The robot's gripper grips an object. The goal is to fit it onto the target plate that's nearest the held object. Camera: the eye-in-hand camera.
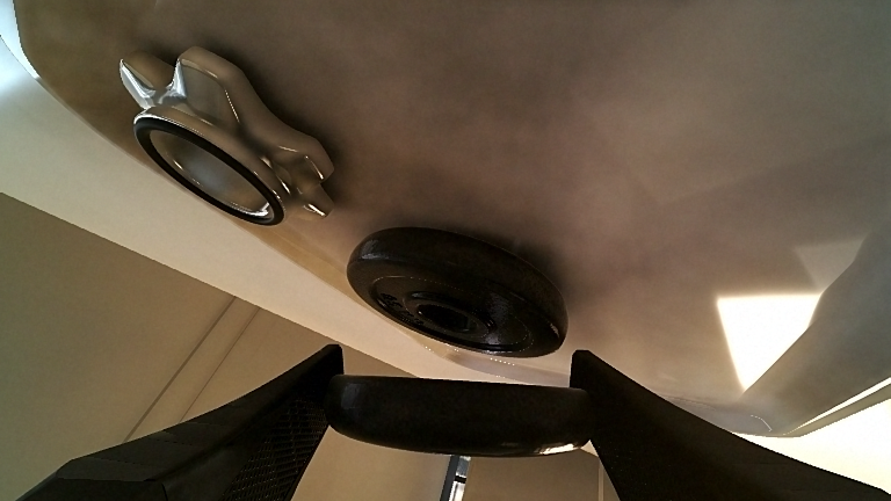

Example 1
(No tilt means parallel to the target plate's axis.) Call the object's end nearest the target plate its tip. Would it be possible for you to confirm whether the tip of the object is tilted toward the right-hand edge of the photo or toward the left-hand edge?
It is tilted toward the left-hand edge.
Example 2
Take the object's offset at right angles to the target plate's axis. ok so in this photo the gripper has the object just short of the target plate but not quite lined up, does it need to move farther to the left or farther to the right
farther to the left
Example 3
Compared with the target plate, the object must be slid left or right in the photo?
Left
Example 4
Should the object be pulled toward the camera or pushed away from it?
pulled
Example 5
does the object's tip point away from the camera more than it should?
no
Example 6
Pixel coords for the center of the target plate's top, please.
(444, 320)
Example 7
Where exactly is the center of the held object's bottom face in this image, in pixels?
(456, 381)
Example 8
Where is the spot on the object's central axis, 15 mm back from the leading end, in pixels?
(455, 426)
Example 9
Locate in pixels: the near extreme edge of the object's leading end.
(471, 380)
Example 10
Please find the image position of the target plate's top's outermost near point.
(451, 275)
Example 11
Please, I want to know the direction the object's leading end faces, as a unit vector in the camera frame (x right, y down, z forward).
[0.05, -0.90, 0.43]
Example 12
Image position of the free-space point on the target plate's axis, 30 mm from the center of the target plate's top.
(419, 396)
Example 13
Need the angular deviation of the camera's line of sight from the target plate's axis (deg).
74°
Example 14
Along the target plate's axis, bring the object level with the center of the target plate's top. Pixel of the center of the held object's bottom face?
(470, 331)
